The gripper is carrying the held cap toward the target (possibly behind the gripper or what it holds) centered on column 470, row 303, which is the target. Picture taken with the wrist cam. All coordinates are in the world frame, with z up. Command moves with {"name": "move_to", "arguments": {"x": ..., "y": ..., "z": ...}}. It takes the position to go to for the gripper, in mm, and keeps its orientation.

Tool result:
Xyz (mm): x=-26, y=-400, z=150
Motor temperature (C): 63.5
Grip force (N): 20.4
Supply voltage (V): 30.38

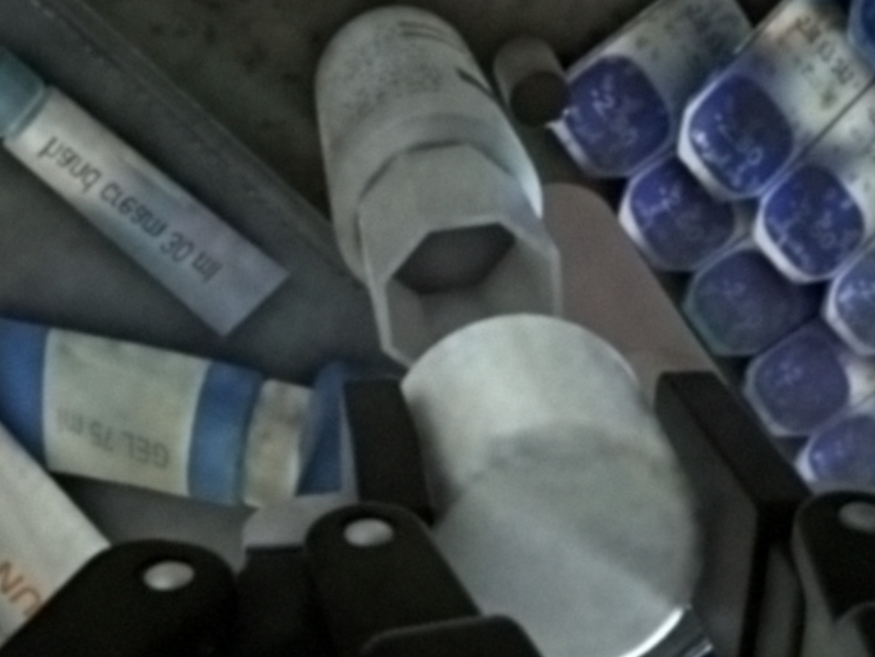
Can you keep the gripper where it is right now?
{"name": "move_to", "arguments": {"x": -26, "y": -400, "z": 150}}
